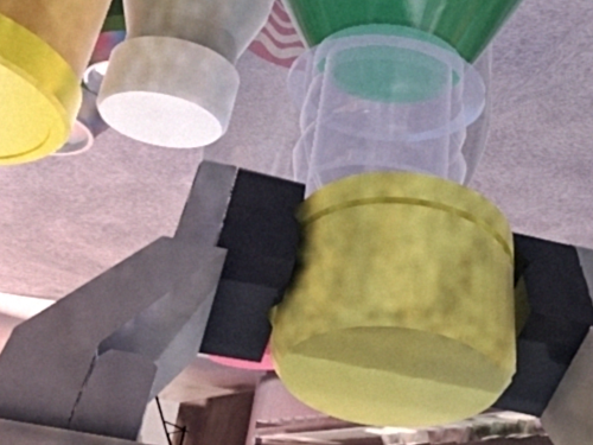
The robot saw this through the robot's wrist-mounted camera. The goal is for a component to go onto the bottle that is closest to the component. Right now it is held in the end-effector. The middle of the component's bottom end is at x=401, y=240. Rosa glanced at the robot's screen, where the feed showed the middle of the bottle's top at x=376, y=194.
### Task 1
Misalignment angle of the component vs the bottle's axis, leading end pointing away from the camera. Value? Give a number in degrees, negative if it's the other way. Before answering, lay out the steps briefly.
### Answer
If it were straight, the component would be seen about 71° from end-on
It's seen about 58° from end-on
Its back end leans 71 - 58 = 13° toward the camera, so its leading end points away from the camera
So: +13
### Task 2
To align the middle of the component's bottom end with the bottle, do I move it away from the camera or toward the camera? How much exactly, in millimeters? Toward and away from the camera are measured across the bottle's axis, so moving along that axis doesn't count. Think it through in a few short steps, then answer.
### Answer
Leading end at x=401, y=240, bottle at x=376, y=194
Gap along the axis ≈ 9.0 mm
Pushed straight on, it lands at x=406, y=180
Its miss has a component of 17.0 px toward the camera
Scale that way ≈ 2.62 px/mm
Offset = 17.0 / 2.62 = 6.5 mm
So: Away, 6.5 mm
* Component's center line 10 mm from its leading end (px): x=396, y=308
